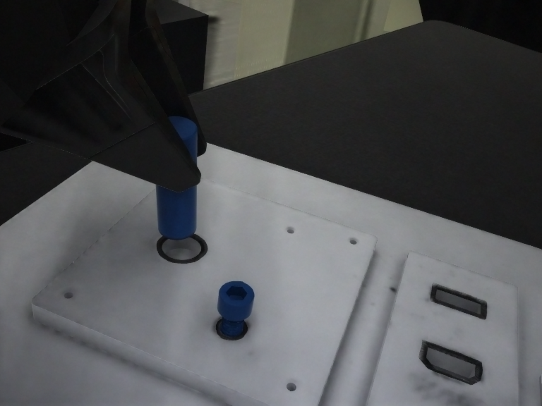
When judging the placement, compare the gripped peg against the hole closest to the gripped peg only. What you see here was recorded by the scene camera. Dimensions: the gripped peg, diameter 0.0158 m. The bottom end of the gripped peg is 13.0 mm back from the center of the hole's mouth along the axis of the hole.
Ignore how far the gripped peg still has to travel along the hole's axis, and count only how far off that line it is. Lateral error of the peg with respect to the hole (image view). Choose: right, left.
Left
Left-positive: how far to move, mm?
-2.2 mm
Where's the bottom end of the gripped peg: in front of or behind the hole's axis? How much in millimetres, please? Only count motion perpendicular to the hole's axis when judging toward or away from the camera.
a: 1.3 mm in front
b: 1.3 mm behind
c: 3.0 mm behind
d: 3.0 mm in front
d
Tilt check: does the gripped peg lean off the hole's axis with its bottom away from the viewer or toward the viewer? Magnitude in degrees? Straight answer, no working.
5 deg away
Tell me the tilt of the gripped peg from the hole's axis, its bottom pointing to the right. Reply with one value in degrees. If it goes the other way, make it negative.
3
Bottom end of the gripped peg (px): (177, 227)
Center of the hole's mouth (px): (181, 247)
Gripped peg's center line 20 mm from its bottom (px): (176, 190)
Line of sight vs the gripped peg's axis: 47 deg
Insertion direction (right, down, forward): [-0.14, 0.81, 0.57]
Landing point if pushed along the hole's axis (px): (176, 251)
